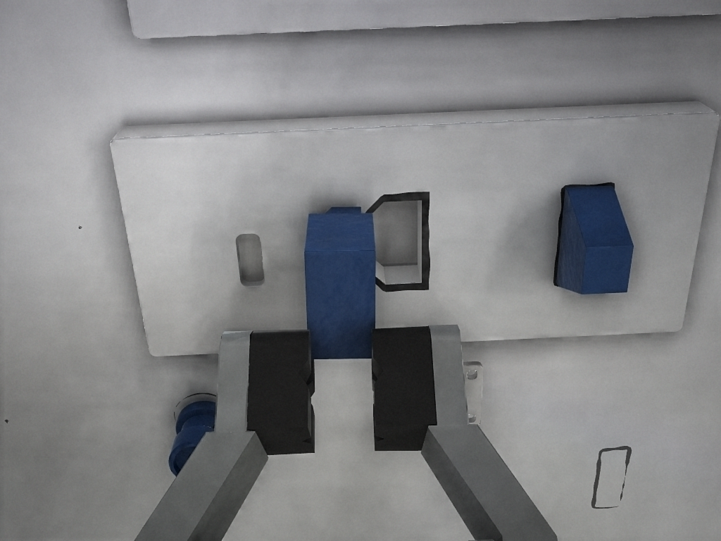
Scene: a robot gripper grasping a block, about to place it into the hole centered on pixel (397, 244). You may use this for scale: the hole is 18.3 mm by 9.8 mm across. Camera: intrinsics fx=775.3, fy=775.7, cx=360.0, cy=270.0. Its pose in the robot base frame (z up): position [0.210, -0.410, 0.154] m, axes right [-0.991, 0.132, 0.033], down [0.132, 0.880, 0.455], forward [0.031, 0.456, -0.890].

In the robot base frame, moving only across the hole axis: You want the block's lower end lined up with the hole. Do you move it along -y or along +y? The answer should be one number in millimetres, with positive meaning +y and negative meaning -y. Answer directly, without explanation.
2
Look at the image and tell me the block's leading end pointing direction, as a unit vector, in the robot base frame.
[-0.01, 0.02, -1.00]
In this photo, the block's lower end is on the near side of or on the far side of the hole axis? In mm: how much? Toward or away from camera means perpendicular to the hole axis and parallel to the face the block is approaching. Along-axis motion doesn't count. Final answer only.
1 mm to the near side
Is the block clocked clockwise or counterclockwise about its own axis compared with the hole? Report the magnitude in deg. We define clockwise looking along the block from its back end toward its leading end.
2 degrees clockwise
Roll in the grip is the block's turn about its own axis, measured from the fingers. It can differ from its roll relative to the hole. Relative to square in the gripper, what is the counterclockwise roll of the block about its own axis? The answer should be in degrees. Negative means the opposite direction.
-1
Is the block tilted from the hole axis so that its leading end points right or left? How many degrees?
1 degree right
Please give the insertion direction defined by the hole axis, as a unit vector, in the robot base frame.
[0.00, 0.00, -1.00]
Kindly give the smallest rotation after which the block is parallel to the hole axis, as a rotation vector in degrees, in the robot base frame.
[-1, -1, 0]
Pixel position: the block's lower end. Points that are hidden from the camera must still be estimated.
[341, 245]
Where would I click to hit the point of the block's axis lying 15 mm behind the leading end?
[341, 280]
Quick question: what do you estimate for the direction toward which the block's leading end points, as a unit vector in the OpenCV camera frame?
[-0.02, -0.44, 0.90]
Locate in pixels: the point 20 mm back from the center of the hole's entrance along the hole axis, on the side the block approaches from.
[405, 293]
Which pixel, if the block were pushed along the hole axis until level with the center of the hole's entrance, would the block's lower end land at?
[341, 243]
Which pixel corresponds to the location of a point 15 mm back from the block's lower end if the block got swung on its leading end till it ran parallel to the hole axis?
[342, 281]
